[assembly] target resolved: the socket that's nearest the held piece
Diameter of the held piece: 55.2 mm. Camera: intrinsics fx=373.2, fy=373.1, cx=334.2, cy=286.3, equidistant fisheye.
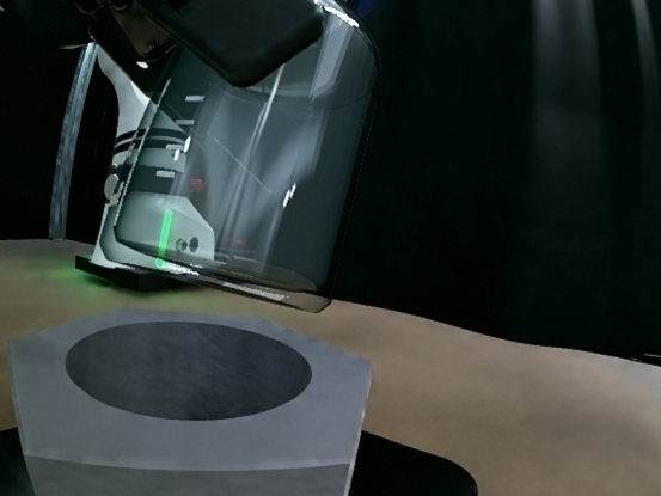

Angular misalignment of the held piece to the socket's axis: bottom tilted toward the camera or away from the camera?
Toward

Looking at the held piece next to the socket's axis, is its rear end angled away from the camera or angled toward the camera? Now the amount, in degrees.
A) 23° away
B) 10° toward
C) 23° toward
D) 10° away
D

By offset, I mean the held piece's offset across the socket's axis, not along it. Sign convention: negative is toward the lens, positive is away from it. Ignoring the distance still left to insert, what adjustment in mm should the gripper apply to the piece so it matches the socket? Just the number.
-1.9

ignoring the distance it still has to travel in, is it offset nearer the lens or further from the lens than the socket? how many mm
further from the lens, 1.9 mm

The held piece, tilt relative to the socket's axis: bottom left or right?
Left

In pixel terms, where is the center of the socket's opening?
(188, 356)

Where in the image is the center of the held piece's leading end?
(211, 287)

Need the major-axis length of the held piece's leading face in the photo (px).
230 px

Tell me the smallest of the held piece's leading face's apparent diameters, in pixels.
4 px

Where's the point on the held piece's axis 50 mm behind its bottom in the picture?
(269, 97)

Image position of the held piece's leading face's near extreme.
(220, 290)

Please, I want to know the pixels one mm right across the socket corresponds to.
4.2

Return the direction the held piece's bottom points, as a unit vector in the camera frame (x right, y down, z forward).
[-0.23, 0.97, -0.08]

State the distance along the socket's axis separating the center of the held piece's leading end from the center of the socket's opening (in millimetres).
16.3 mm

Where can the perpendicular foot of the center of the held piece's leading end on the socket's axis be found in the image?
(192, 287)

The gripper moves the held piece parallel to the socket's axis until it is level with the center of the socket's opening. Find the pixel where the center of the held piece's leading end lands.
(207, 354)

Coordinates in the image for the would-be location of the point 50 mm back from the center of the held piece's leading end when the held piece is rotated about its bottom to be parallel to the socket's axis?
(242, 74)

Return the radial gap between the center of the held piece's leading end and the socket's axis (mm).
4.9 mm
